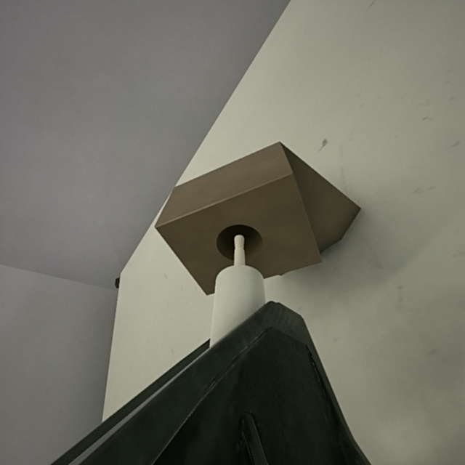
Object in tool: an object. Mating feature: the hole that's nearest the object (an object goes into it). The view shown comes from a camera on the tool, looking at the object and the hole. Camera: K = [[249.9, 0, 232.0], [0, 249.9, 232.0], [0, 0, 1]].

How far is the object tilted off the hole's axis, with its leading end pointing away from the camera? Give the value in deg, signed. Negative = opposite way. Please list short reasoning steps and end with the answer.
Leading end at [239, 237]
30 mm back along its center line: [240, 295]
If it were straight, that would be at [238, 295]
The difference has a component of 0.5 px toward the camera
At about 2.18 px/mm, that's 0.5 / 2.18 = 0.2 mm
Its rear end leans asin(0.2 / 30) = 0° that way
=> 0
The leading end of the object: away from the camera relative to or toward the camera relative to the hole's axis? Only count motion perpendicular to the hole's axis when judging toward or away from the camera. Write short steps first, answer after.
Leading end at [239, 237], hole at [239, 243]
Gap along the axis ≈ 2.2 mm
Pushed straight in, it lands at [239, 234]
Its miss has a component of 9.6 px toward the camera
Scale that way ≈ 1.92 px/mm
Offset = 9.6 / 1.92 = 5.0 mm
=> Toward
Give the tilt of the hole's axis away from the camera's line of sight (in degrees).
38
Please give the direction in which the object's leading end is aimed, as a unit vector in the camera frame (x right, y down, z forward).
[0.01, -0.57, 0.82]
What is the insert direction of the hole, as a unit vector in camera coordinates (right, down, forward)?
[0.03, -0.58, 0.81]
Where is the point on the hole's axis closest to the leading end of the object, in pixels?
[239, 247]
